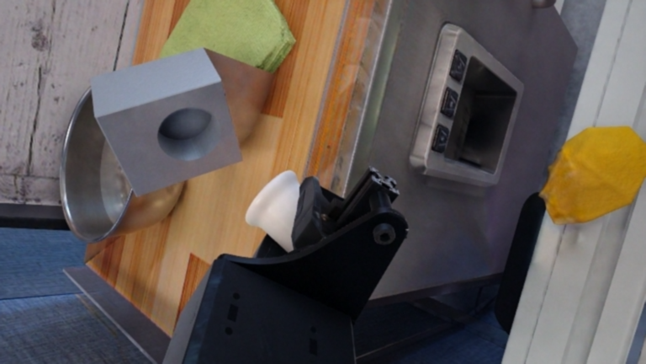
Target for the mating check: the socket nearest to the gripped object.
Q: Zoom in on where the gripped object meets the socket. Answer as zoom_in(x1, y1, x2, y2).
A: zoom_in(100, 50, 330, 280)
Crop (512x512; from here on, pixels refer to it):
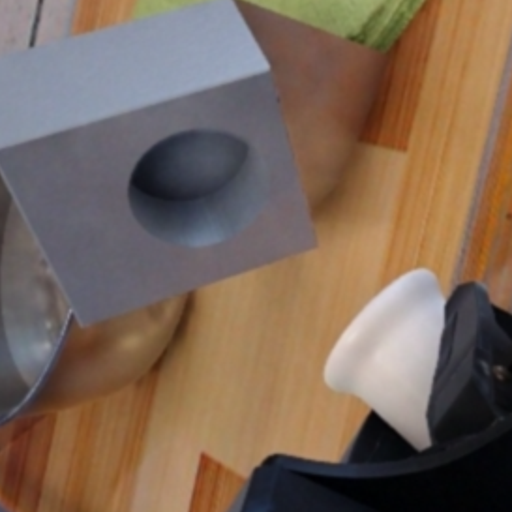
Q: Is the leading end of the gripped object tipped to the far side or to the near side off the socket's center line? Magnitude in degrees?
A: 28° to the near side
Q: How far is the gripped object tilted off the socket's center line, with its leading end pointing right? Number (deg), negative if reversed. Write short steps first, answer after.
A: Leading end at [375, 324]
10 mm back along its center line: [412, 357]
If it were straight, that would be at [392, 356]
The difference has a component of 19.3 px right
At about 5.16 px/mm, that's 19.3 / 5.16 = 3.7 mm
Its back end leans asin(3.7 / 10) = 22° that way, so its leading end points left
Final answer: -22
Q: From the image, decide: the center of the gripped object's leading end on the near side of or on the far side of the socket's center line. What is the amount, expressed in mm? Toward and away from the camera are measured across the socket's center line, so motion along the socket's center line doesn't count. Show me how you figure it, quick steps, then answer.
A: Leading end at [375, 324], socket at [200, 189]
Gap along the axis ≈ 53.2 mm
Pushed straight in, it lands at [303, 184]
Its miss has a component of 34.1 px to the far side
Scale that way ≈ 3.64 px/mm
Offset = 34.1 / 3.64 = 9.4 mm
Final answer: 9.4 mm to the far side
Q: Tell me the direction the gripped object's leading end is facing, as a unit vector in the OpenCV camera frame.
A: [-0.75, -0.64, 0.20]
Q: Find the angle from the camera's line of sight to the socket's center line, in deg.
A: 34
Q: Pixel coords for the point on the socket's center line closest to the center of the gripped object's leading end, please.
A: [257, 338]
